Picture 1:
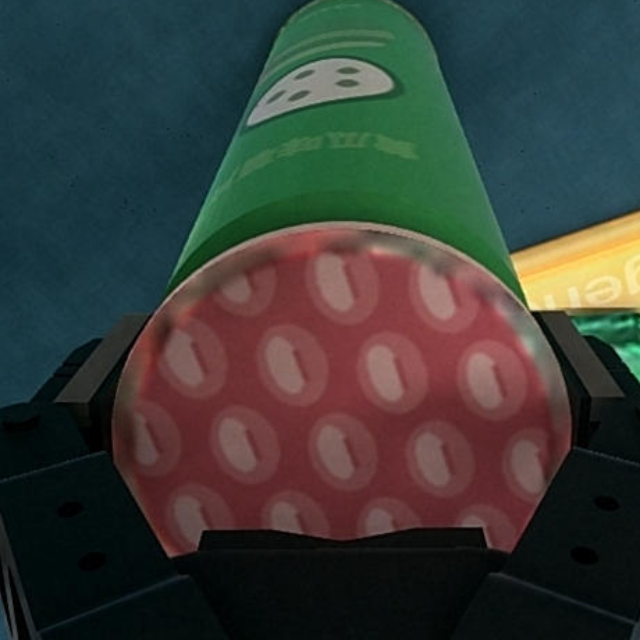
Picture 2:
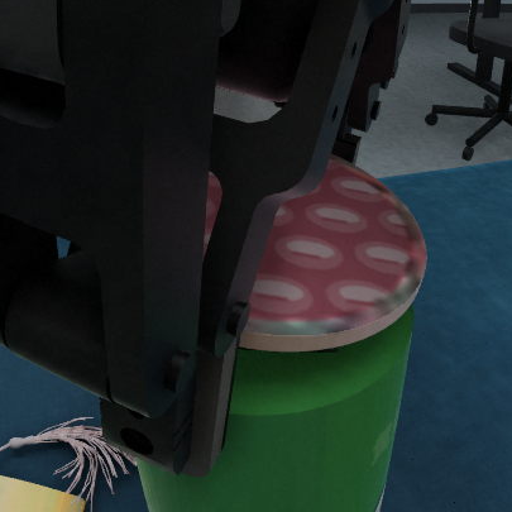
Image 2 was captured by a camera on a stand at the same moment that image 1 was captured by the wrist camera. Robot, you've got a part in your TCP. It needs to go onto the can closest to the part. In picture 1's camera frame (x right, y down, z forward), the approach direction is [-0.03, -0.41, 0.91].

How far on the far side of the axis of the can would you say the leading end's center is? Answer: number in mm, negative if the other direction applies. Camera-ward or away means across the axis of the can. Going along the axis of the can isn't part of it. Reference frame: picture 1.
1
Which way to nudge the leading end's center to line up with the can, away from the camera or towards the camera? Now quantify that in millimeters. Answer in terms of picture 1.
Towards, 1 mm
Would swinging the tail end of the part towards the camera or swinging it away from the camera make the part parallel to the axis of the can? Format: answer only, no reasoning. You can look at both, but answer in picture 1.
Away
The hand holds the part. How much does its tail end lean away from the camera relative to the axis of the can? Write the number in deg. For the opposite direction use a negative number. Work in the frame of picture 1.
-10
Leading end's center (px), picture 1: (343,438)
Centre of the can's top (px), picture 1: (345,369)
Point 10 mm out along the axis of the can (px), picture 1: (345,403)
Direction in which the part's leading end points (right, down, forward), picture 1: [-0.02, -0.24, 0.97]
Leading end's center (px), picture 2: (258,226)
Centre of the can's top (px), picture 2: (259,298)
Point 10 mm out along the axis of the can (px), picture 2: (259,261)
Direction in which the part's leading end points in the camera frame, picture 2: [-0.17, 0.82, 0.55]
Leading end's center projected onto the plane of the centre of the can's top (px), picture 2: (257,297)
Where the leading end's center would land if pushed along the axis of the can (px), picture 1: (343,372)
